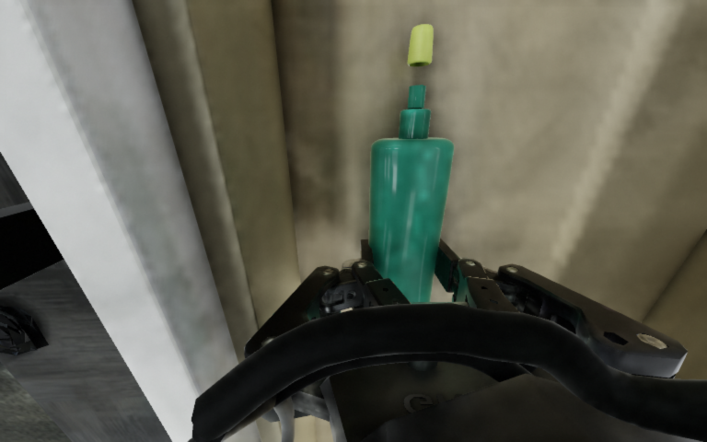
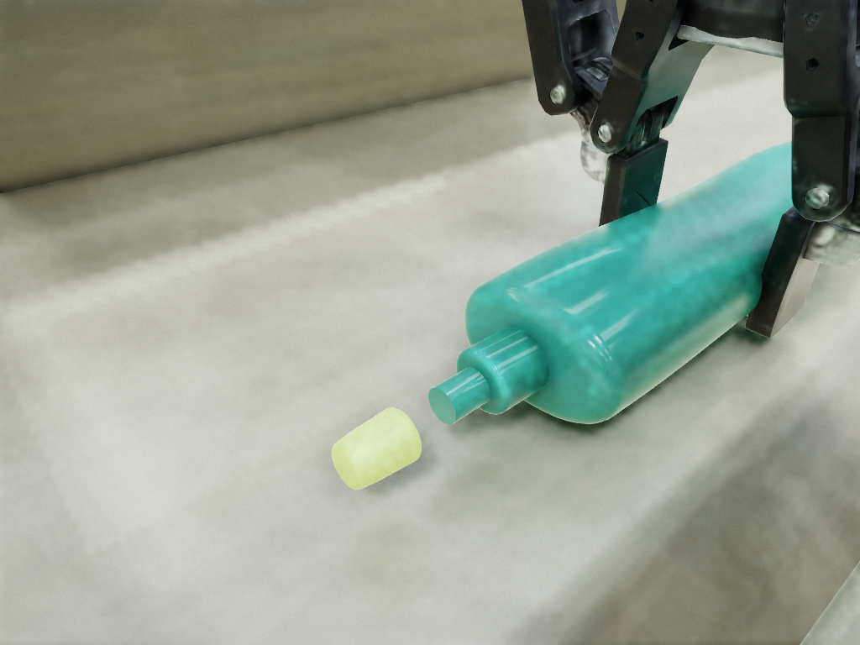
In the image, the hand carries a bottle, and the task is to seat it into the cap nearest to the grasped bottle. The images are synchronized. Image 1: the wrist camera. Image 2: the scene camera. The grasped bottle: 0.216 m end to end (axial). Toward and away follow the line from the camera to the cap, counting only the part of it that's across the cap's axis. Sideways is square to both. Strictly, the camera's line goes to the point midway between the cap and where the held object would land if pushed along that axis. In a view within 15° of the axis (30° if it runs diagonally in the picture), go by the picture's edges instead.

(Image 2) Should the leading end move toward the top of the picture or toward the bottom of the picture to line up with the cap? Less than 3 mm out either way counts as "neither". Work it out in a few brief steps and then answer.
Leading end at [441, 406], cap at [404, 432]
Gap along the axis ≈ 9.8 mm
Pushed straight in, it lands at [405, 427]
Its miss has a component of 4.2 px toward the top of the picture
Scale that way ≈ 5.0 px/mm
Offset = 4.2 / 5.0 = 0.8 mm
=> neither
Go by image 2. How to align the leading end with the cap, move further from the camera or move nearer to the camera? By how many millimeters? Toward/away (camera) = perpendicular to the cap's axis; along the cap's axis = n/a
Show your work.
Image 2: leading end at [441, 406], cap at [404, 432]
Image 1: leading end at [417, 86], cap at [419, 64]
Let g be the gap along the axis, d the offset away from image 2's camera, and s the offset downward in image 2
s ≈ -0.8 mm
In image 2 it looks 9.4 mm out along the axis: 0.89 g - 0.46 d = 9.4
In image 1 it looks 9.3 mm out along the axis: 0.98 g + 0.16 d + 0.07 s = 9.3
Solving: g = 9.8 mm, d = -1.5 mm
=> Further, 1.5 mm
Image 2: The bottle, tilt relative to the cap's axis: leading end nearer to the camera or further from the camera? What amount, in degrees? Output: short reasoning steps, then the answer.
Leading end at [441, 406]
50 mm back along its center line: [588, 317]
If it were straight, that would be at [588, 321]
The difference has a component of 2.7 px nearer to the camera
At about 2.93 px/mm, that's 2.7 / 2.93 = 0.9 mm
Its rear end leans asin(0.9 / 50) = 1° that way, so its leading end points further from the camera
=> Further, 1°
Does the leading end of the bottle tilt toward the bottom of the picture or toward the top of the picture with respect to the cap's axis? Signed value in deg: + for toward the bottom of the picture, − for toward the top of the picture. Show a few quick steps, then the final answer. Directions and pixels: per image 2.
Leading end at [441, 406]
50 mm back along its center line: [588, 317]
If it were straight, that would be at [588, 321]
The difference has a component of 3.2 px toward the top of the picture
At about 3.99 px/mm, that's 3.2 / 3.99 = 0.8 mm
Its rear end leans asin(0.8 / 50) = 1° that way, so its leading end points toward the bottom of the picture
=> 1
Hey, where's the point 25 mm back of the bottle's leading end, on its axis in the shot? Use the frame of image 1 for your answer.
[413, 138]
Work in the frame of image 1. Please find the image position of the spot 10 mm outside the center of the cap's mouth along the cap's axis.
[417, 87]
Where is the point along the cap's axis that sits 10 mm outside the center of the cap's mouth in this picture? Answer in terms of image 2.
[441, 411]
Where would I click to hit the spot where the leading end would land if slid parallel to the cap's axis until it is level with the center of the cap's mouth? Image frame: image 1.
[419, 63]
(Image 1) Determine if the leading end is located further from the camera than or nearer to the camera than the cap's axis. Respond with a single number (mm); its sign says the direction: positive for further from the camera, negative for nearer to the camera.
-1.7
